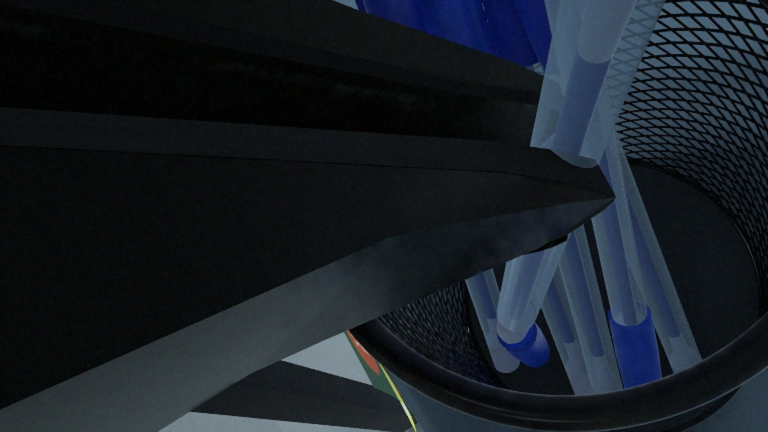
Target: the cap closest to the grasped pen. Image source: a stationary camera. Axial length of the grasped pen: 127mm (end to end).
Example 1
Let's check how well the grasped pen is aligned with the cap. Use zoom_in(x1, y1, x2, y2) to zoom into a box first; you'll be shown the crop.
zoom_in(450, 310, 550, 410)
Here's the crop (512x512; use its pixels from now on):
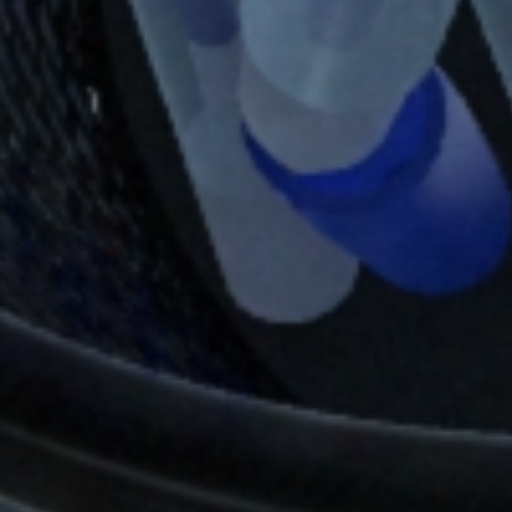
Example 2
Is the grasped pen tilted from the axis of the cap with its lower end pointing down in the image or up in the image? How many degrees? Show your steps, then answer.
Lower end at (294, 168)
20 mm back along its center line: (330, 49)
If it were straight, that would be at (214, 92)
The difference has a component of 38.4 px up in the image
At about 25.45 px/mm, that's 38.4 / 25.45 = 1.5 mm
Its top leans asin(1.5 / 20) = 4° that way, so its lower end points down in the image
Final answer: 4° down
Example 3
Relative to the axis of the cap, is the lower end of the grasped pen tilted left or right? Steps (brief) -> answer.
Lower end at (294, 168)
20 mm back along its center line: (330, 49)
If it were straight, that would be at (214, 92)
The difference has a component of 116.0 px right
At about 25.57 px/mm, that's 116.0 / 25.57 = 4.5 mm
Its top leans asin(4.5 / 20) = 13° that way, so its lower end points left
Final answer: left
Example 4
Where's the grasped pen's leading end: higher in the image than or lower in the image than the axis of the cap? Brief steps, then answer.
Lower end at (294, 168), cap at (341, 110)
Gap along the axis ≈ 3.3 mm
Pushed straight in, it lands at (306, 179)
Its miss has a component of 66.2 px down in the image
Scale that way ≈ 22.09 px/mm
Offset = 66.2 / 22.09 = 3.0 mm
Final answer: lower
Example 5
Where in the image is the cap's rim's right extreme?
(426, 106)
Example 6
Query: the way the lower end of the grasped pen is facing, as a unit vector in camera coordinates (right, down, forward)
[0.10, 0.41, 0.91]
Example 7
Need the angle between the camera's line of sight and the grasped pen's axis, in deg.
14
